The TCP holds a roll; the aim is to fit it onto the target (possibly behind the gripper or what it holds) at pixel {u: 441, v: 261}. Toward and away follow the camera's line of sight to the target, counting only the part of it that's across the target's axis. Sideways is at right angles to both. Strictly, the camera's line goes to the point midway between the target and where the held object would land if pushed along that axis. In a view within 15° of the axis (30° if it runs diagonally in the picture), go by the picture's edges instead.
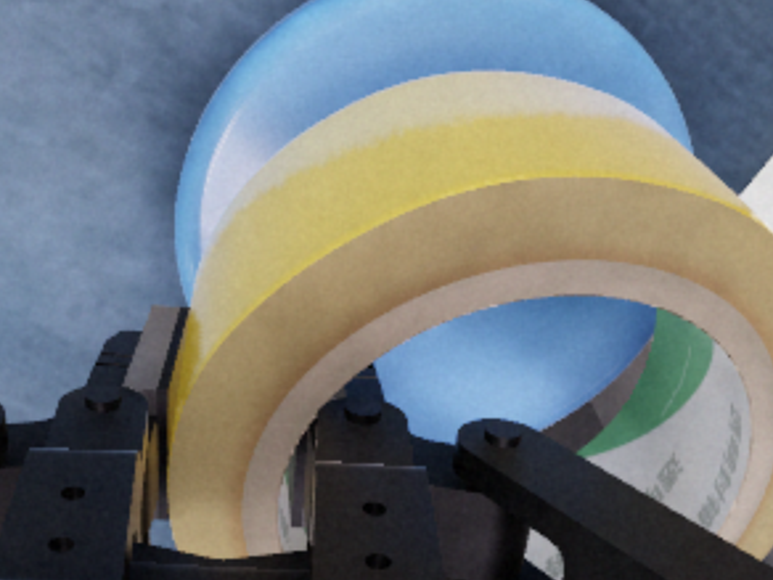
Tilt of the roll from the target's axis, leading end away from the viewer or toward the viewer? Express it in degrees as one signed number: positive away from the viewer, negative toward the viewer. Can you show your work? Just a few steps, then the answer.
If it were straight, the roll would be seen about 32° from end-on
It's seen about 35° from end-on
Its back end leans 35 - 32 = 3° away from the viewer, so its leading end points toward the viewer
Answer: -3
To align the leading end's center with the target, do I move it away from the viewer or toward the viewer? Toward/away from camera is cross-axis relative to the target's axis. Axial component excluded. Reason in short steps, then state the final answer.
Leading end at (470, 338), target at (441, 261)
Gap along the axis ≈ 6.3 mm
Pushed straight on, it lands at (464, 322)
Its miss has a component of 64.6 px away from the viewer
Scale that way ≈ 4.4 px/mm
Offset = 64.6 / 4.4 = 14.7 mm
Answer: Toward
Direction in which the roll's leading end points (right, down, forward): [-0.01, -0.45, 0.89]
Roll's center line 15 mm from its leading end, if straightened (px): (484, 379)
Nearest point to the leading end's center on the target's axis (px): (446, 276)
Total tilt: 3 degrees
